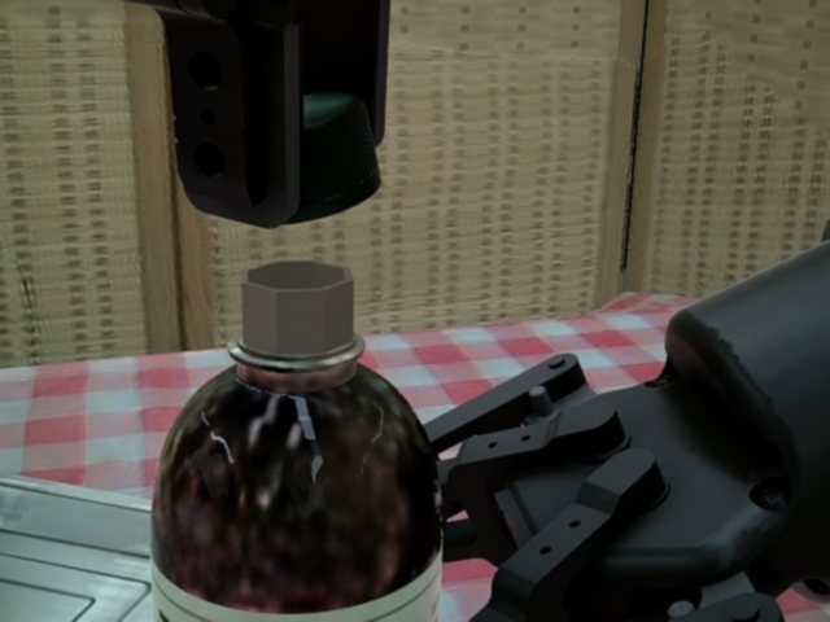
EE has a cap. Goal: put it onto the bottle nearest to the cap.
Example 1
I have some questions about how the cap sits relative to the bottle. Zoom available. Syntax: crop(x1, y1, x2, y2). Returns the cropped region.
crop(200, 130, 480, 410)
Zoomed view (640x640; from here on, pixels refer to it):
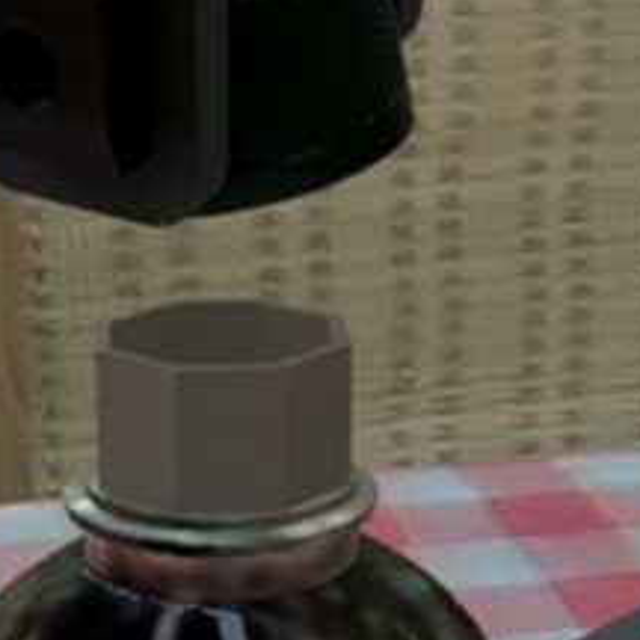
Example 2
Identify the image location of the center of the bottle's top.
[220, 332]
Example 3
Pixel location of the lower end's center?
[250, 154]
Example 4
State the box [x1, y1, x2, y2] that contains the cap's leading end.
[85, 93, 416, 221]
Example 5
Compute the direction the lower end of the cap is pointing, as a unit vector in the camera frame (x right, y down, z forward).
[0.19, 0.89, 0.42]
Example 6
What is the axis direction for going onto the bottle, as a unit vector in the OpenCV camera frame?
[-0.02, 0.95, 0.31]
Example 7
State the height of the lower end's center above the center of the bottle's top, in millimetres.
16.8 mm
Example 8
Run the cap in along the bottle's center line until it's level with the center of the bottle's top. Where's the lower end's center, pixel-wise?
[252, 338]
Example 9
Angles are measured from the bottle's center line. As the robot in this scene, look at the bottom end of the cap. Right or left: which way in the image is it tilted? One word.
right
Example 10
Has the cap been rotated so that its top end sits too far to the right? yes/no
no
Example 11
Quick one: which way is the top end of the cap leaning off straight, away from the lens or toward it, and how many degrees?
Toward the lens, 6°
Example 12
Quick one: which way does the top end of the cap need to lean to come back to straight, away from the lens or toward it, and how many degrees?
Away from the lens, 6°
